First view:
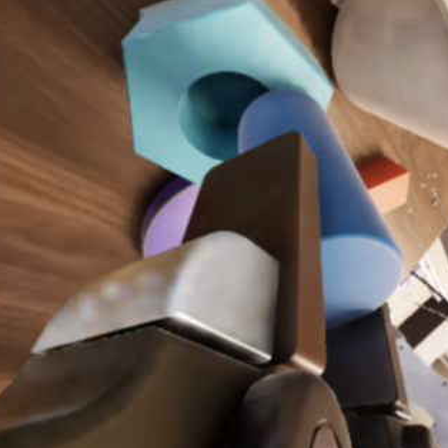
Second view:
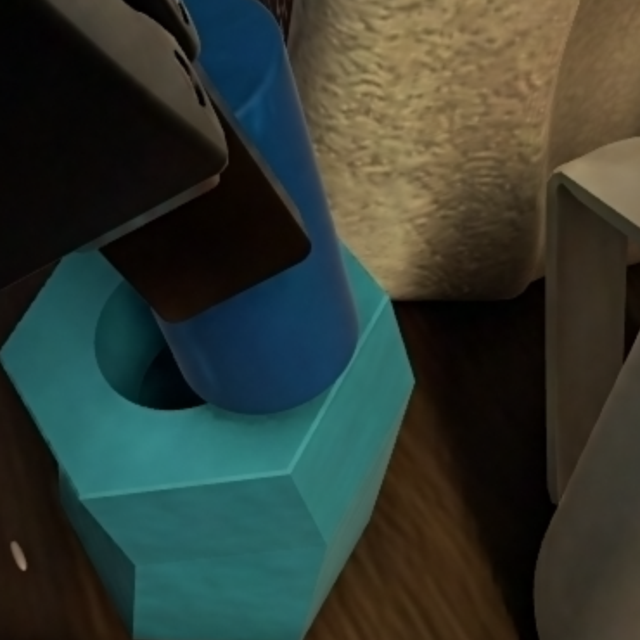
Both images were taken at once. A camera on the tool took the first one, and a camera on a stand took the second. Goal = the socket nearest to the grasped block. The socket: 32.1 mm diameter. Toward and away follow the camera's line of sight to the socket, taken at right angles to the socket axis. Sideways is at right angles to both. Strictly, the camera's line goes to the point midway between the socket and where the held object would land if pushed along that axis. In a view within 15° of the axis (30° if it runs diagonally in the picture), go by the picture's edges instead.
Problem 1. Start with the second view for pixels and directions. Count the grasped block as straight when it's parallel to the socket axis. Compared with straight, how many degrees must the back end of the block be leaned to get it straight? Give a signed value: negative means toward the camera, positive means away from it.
-3°
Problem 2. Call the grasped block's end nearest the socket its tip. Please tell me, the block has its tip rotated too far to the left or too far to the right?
Too far to the left.
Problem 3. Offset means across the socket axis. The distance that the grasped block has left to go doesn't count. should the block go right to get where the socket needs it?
no
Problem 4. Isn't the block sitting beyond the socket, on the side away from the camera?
No
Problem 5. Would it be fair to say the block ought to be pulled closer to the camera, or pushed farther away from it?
pushed
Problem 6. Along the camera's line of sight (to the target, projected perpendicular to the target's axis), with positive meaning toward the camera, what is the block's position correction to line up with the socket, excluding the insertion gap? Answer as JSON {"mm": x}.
{"mm": -13}
